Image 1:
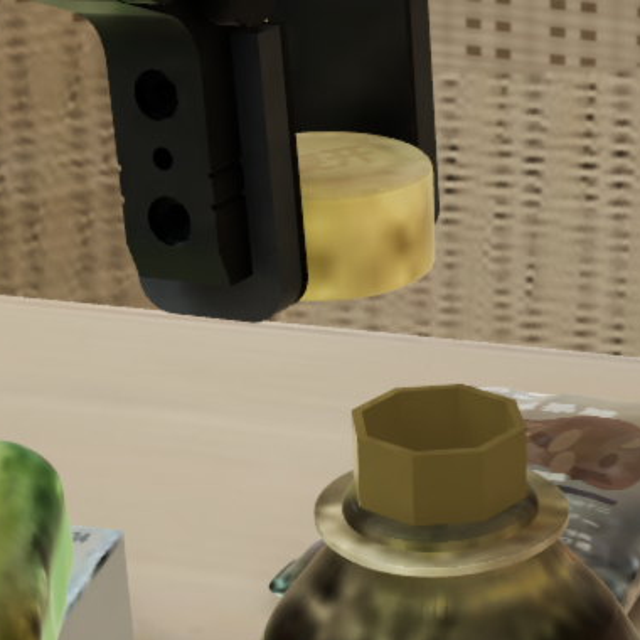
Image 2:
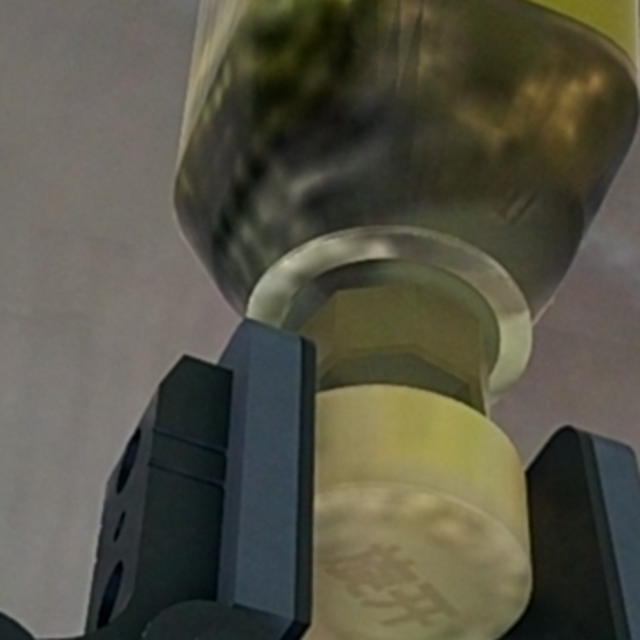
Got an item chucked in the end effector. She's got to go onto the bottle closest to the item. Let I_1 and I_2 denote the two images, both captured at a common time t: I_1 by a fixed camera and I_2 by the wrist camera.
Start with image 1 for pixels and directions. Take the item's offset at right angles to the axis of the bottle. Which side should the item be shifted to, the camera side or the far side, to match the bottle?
The camera side, 1.0 mm.
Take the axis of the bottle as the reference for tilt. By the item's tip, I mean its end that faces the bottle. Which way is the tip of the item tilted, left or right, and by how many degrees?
Left, 1.8 degrees
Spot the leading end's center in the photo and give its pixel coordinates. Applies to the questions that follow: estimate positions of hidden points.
(323, 264)
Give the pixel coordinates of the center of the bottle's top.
(437, 418)
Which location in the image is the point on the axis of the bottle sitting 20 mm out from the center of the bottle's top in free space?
(434, 283)
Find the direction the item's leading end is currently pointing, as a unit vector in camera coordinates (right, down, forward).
[0.00, 0.93, 0.37]
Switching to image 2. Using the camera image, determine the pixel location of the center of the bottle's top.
(389, 415)
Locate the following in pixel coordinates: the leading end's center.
(381, 475)
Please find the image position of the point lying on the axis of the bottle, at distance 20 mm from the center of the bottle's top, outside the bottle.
(382, 545)
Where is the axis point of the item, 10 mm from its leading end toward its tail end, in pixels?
(377, 552)
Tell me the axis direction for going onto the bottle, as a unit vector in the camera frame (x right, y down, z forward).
[0.03, -0.69, 0.72]
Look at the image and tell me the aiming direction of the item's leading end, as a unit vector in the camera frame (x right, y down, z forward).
[0.03, -0.71, 0.70]
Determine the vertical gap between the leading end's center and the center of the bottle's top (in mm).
22.8 mm
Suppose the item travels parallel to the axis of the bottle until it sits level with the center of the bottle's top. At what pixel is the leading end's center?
(388, 325)
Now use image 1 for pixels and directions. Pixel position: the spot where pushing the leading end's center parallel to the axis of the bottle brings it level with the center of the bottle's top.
(329, 418)
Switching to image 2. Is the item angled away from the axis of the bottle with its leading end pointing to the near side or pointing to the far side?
Near side
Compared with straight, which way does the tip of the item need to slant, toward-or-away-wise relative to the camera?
Away from the camera
